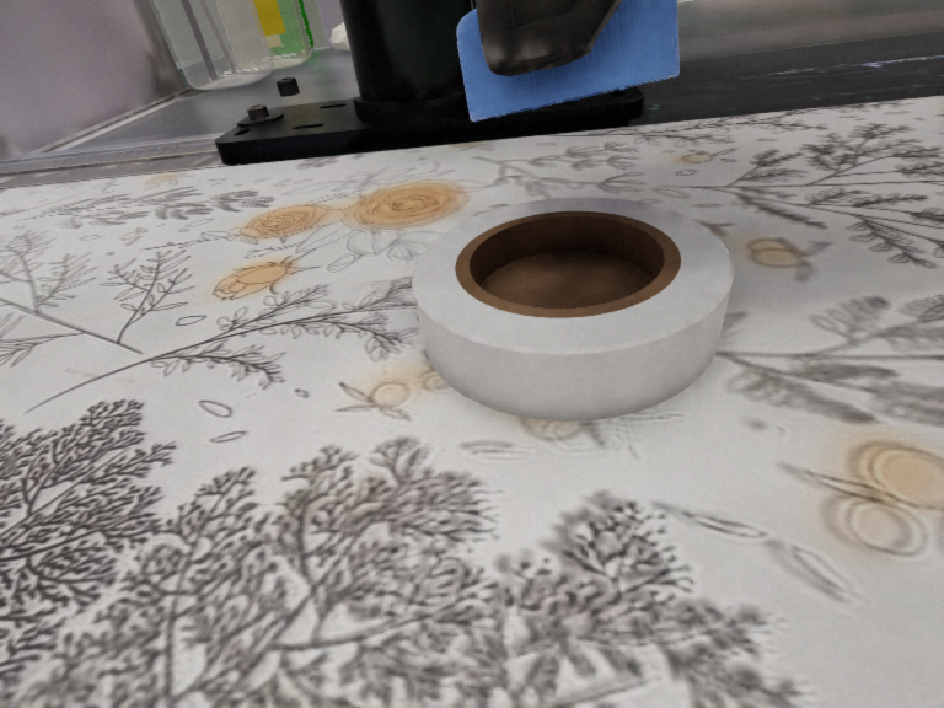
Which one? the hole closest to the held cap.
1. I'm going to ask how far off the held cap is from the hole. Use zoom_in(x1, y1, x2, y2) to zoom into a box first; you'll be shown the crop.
zoom_in(370, 0, 750, 380)
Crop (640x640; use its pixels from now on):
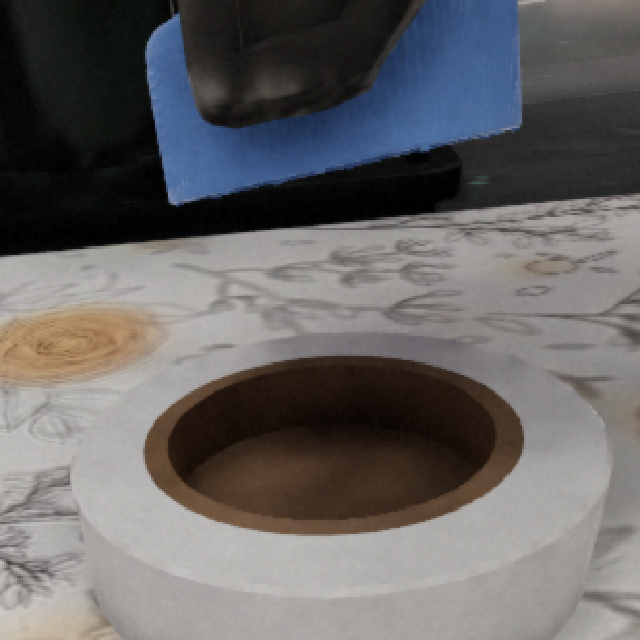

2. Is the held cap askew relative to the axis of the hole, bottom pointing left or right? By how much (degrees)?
Right, 7°

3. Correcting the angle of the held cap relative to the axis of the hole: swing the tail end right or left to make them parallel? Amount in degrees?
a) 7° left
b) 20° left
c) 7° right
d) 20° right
c

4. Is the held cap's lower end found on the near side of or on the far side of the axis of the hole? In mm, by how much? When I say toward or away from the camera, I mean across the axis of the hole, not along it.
Far side, 3 mm

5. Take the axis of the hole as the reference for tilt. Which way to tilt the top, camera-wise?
Toward the camera.

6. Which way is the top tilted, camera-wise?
Away from the camera.
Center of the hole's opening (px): (326, 431)
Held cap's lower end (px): (337, 170)
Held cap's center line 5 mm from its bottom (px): (331, 111)
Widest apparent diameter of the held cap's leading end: 359 px
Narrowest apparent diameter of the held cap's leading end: 5 px
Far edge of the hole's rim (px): (326, 364)
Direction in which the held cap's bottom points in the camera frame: [0.20, 0.89, 0.40]
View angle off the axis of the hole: 62°
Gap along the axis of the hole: 26 mm
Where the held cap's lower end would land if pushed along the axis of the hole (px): (337, 419)
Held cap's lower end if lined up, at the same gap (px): (324, 178)
